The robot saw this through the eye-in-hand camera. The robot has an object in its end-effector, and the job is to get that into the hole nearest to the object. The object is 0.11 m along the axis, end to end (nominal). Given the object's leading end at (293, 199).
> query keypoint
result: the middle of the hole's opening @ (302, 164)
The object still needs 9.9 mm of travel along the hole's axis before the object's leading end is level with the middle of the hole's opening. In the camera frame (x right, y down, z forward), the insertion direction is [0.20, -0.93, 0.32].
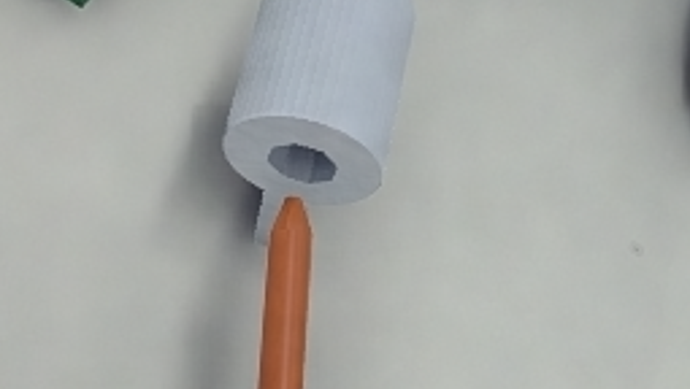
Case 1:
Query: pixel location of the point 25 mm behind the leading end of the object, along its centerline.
(281, 357)

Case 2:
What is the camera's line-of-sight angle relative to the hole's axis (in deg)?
60 degrees

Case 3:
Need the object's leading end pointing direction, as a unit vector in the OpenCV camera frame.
[0.06, -0.98, 0.20]

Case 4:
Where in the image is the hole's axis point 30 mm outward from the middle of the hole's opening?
(262, 330)

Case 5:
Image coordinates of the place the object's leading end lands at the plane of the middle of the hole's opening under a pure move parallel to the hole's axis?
(306, 144)

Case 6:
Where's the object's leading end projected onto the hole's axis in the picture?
(289, 216)

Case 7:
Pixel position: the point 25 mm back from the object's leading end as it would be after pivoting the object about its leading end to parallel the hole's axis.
(257, 348)

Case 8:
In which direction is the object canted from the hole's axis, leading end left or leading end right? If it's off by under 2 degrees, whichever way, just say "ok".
left

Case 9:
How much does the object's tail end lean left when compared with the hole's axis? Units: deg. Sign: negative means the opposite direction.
-9

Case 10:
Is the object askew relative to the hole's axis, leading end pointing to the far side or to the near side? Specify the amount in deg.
near side, 6 degrees

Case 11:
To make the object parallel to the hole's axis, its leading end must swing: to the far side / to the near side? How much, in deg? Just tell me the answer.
far side, 6 degrees

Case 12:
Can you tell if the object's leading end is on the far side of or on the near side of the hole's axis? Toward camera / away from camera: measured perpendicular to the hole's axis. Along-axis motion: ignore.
near side
